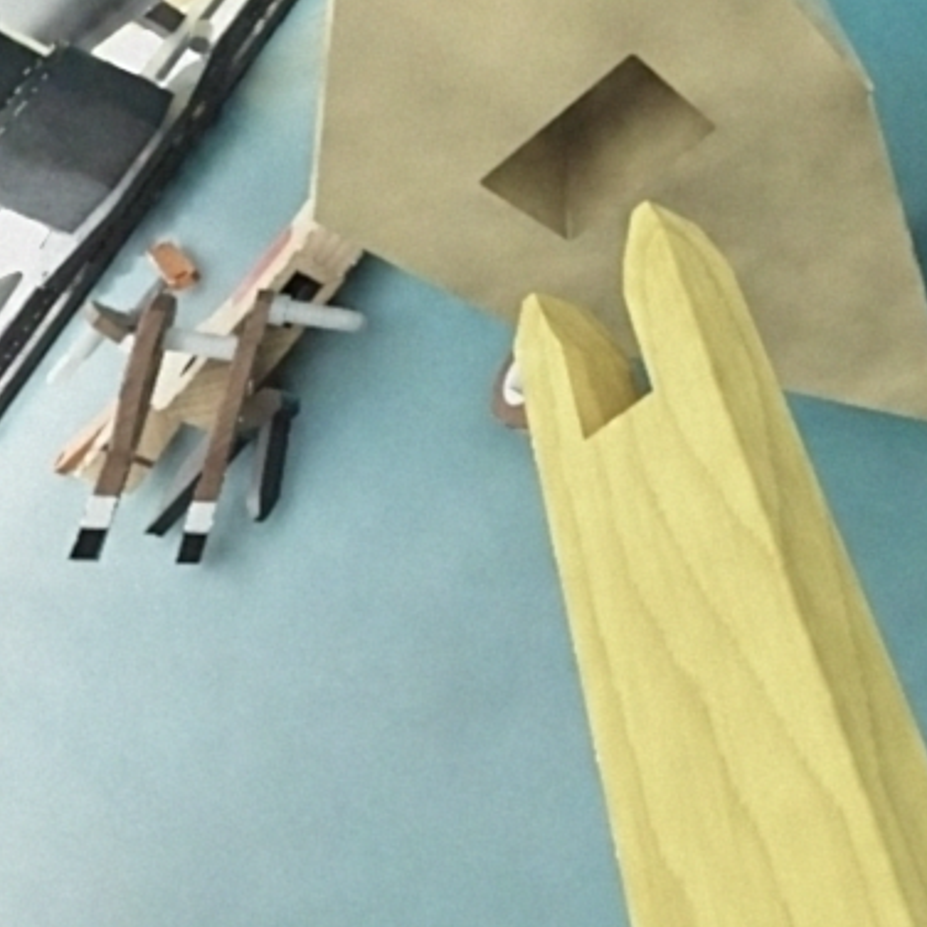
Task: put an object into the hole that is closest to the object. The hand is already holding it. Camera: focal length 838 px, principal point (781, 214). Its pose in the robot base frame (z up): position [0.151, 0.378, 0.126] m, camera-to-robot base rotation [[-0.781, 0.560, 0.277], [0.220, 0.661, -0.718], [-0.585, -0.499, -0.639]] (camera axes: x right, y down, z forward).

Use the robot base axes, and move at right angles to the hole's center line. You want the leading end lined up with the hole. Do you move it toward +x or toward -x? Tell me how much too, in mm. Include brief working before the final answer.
Move to the right ≈ 0.1 mm, along [-0.76, 0.00, -0.65]
Move further from the camera ≈ 0.0 mm, along [0.65, 0.00, -0.76]
x: 0.1 × -0.76 + 0.0 × 0.65 = -0.1 mm
So: 0.1 mm -x
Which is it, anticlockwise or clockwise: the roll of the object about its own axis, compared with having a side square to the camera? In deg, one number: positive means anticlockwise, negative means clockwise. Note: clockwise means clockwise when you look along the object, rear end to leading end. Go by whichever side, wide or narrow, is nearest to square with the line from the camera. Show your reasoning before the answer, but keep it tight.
Across its leading end, its midline runs from (547, 311) to (674, 208)
Square to the camera, that would run from (517, 288) to (695, 235)
So it's rolled about 36° anticlockwise
So: 36
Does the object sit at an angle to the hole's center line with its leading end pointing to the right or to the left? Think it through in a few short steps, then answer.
Leading end at (608, 261)
30 mm back along its center line: (710, 597)
If it were straight, that would be at (642, 589)
The difference has a component of 69.0 px to the right
At about 15.2 px/mm, that's 69.0 / 15.2 = 4.5 mm
Its rear end leans asin(4.5 / 30) = 9° that way, so its leading end points to the left
So: Left
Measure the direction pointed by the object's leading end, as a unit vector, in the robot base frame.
[0.01, -0.98, 0.22]
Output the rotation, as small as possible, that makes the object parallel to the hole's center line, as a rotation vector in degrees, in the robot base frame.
[13, 0, -1]
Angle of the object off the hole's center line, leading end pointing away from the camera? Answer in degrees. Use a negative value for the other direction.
-9
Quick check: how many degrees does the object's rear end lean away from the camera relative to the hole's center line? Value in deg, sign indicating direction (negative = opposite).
9
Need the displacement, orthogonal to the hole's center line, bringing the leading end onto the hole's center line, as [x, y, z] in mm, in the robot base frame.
[-0.1, 0.0, -0.1]
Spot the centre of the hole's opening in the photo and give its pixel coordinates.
(598, 154)
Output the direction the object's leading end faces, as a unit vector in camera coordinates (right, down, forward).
[-0.35, -0.75, 0.56]
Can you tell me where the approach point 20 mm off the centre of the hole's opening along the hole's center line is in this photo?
(613, 296)
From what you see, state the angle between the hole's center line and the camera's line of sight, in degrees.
38
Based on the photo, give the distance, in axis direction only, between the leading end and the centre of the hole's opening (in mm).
15.7
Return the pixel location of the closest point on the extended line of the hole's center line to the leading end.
(609, 261)
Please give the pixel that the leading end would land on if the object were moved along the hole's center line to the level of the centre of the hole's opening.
(597, 155)
